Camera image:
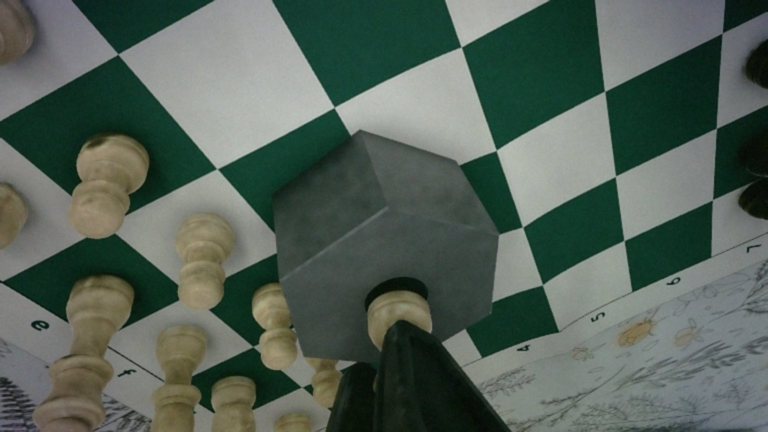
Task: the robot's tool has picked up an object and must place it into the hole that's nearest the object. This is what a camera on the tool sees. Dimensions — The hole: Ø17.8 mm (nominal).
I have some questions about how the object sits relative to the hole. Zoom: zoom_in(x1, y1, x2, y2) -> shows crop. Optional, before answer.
zoom_in(330, 250, 450, 370)
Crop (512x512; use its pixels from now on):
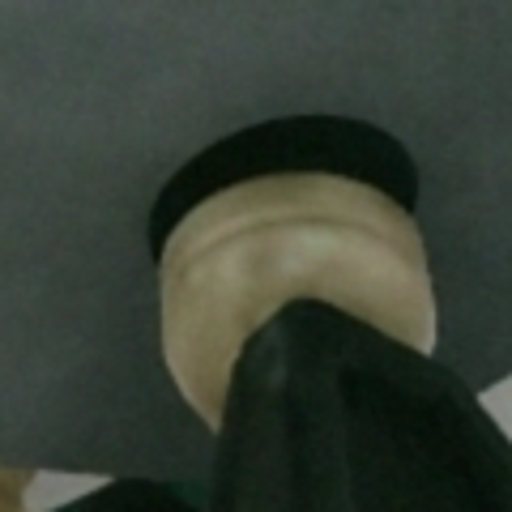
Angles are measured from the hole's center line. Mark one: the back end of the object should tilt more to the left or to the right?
right
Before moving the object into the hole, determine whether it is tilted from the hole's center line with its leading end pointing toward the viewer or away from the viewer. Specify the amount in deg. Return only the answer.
Away, 7°
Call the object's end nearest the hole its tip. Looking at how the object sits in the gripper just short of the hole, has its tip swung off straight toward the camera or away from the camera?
Its tip has swung 7° away from the camera.
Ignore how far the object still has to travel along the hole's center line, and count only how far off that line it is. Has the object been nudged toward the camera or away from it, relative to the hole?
Away from it
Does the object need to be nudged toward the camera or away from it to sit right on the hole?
Toward it
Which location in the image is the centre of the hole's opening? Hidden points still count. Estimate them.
(284, 212)
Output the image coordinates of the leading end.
(292, 264)
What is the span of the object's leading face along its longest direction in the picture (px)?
264 px
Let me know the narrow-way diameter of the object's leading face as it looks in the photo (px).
186 px
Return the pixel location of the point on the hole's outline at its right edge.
(417, 170)
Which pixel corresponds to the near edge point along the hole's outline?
(256, 124)
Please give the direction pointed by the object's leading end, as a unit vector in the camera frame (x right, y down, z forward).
[-0.05, -0.57, 0.82]
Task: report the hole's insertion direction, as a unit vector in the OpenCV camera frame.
[-0.22, -0.63, 0.75]
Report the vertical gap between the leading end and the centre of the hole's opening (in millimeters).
2.2 mm
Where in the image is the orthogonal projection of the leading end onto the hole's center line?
(292, 239)
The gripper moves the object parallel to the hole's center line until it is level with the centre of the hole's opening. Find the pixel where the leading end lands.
(283, 238)
